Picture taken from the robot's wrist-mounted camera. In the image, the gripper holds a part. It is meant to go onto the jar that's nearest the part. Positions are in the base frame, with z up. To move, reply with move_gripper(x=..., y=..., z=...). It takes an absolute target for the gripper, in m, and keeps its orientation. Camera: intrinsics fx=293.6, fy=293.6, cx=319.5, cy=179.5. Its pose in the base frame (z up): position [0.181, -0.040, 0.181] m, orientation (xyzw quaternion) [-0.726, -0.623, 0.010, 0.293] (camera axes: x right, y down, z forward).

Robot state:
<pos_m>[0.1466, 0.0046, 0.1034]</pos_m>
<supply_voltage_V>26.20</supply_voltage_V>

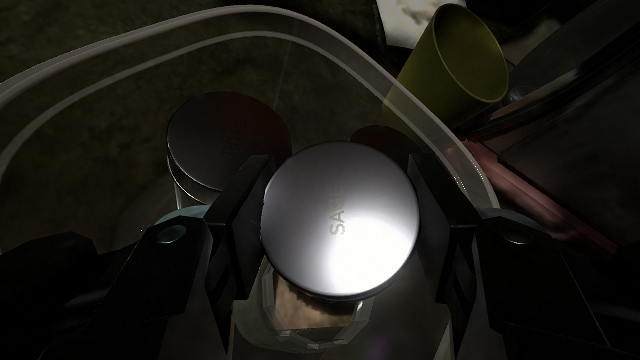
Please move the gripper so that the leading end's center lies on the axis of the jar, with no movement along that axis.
move_gripper(x=0.1612, y=0.0018, z=0.1034)
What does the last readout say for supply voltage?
26.20 V
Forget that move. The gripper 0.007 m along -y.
move_gripper(x=0.1466, y=-0.0024, z=0.1034)
